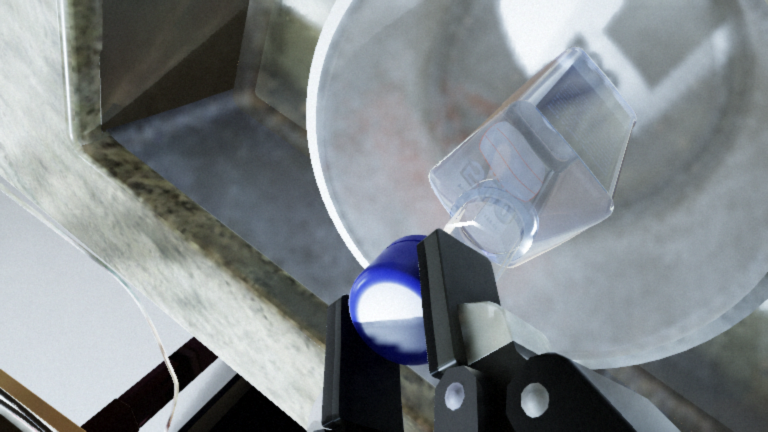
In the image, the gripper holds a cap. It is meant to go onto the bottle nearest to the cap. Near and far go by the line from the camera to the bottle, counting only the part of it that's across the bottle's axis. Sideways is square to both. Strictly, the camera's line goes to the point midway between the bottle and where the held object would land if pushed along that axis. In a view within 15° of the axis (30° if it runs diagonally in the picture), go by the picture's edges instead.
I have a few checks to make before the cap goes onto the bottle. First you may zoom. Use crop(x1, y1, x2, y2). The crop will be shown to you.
crop(330, 120, 530, 320)
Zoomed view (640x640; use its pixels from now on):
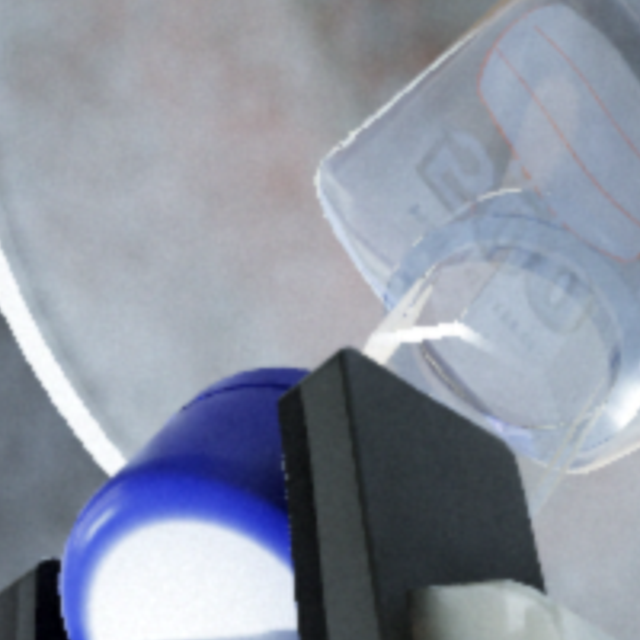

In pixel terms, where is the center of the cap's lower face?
[303, 522]

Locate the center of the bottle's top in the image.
[451, 428]

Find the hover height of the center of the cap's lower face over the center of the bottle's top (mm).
25 mm

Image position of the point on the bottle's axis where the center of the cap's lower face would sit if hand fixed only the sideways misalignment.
[359, 566]

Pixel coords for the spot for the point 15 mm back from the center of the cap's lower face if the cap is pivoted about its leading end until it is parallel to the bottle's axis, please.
[232, 619]

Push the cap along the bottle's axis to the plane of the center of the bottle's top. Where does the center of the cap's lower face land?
[401, 391]

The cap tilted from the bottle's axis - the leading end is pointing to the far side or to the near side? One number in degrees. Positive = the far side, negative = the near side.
9.5

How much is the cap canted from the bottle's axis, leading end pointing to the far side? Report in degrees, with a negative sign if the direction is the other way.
9.5
